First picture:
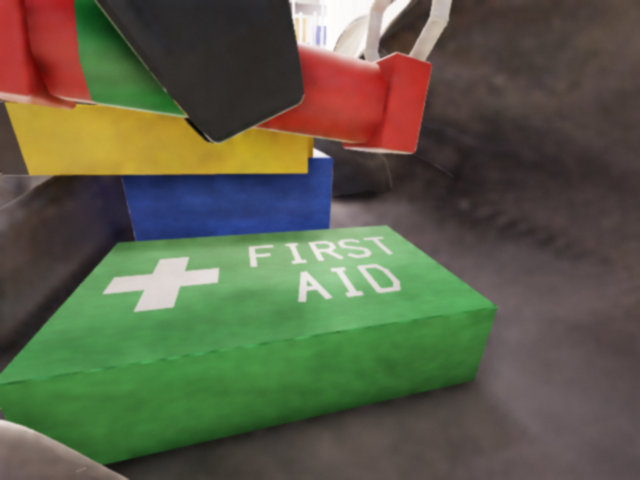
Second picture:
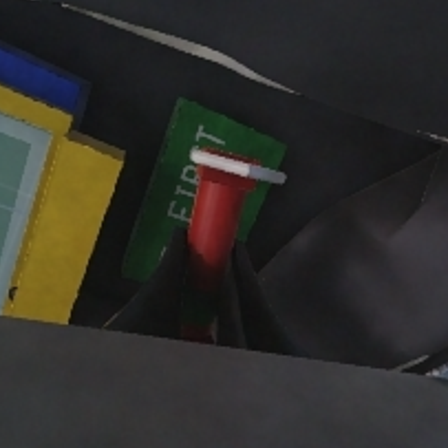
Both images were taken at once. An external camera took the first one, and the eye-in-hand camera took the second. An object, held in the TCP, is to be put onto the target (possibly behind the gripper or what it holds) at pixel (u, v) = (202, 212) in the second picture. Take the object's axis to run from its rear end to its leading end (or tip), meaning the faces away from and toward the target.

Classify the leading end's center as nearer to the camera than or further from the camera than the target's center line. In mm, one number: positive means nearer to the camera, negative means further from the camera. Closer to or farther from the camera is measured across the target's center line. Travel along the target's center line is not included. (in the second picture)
-4.7

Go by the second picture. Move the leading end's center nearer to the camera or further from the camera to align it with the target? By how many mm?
Nearer, 4.7 mm

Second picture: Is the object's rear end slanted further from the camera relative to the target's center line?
No

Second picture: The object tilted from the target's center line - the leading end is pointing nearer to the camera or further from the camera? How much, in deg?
Further, 9 degrees

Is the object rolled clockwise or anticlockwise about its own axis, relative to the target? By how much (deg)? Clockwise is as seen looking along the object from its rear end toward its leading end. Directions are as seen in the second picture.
Anticlockwise, 8 degrees

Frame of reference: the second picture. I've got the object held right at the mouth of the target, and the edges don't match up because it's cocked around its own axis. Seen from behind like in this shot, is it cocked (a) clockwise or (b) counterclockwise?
b
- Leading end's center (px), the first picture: x=237, y=131
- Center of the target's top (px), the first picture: x=277, y=269
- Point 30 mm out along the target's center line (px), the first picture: x=274, y=161
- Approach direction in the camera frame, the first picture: [-0.03, 0.92, 0.38]
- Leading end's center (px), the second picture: x=203, y=252
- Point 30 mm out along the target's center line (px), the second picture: x=212, y=232
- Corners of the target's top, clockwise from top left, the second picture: x=182, y=96, x=289, y=145, x=218, y=303, x=120, y=277
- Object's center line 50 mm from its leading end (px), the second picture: x=216, y=291
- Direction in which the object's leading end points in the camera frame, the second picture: [-0.18, -0.30, 0.94]
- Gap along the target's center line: 36.6 mm
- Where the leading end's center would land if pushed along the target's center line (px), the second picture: x=193, y=225
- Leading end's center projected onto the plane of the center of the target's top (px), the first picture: x=247, y=268
